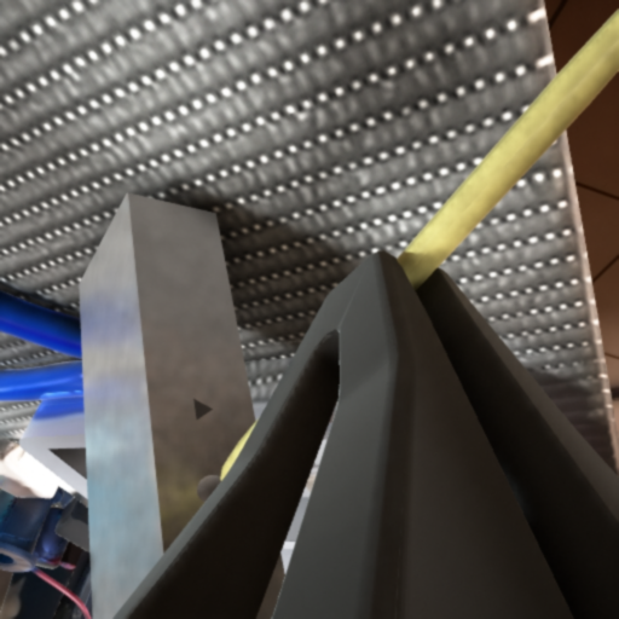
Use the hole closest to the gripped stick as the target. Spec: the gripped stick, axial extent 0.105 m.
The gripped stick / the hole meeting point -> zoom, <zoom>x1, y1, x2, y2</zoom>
<zoom>130, 400, 260, 530</zoom>
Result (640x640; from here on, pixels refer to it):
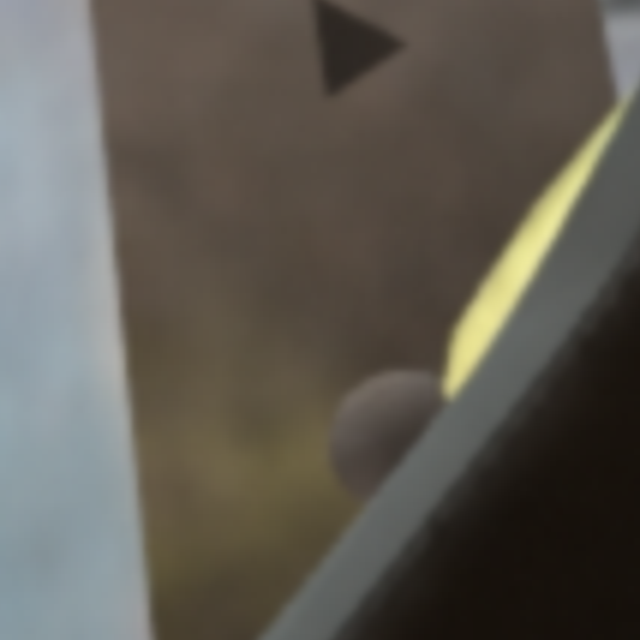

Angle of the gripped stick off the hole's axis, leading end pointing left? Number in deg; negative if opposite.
2

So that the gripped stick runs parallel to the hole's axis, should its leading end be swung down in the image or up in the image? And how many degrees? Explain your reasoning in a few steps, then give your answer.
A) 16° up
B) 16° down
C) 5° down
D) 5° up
Leading end at [458, 390]
10 mm back along its center line: [584, 250]
If it were straight, that would be at [578, 314]
The difference has a component of 69.4 px up in the image
At about 25.2 px/mm, that's 69.4 / 25.2 = 2.8 mm
Its tail end leans asin(2.8 / 10) = 16° that way, so its leading end points down in the image
Answer: A

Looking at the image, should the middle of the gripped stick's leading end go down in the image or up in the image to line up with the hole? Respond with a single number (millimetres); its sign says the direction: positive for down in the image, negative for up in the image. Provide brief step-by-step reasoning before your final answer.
Leading end at [458, 390], hole at [406, 441]
Gap along the axis ≈ 4.8 mm
Pushed straight in, it lands at [406, 423]
Its miss has a component of 17.1 px up in the image
Scale that way ≈ 24.13 px/mm
Offset = 17.1 / 24.13 = 0.7 mm
Answer: 0.7
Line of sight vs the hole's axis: 30°
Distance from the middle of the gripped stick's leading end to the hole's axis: 0.7 mm
